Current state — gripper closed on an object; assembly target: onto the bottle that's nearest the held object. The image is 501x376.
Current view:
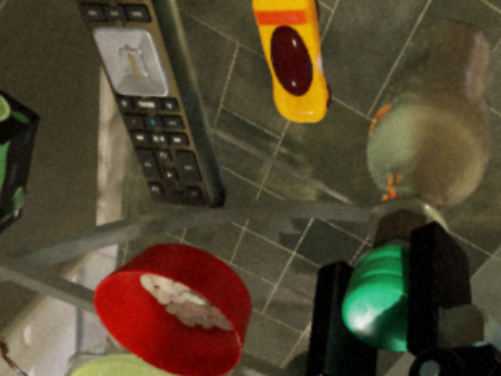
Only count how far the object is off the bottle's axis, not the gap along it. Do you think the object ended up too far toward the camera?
Yes
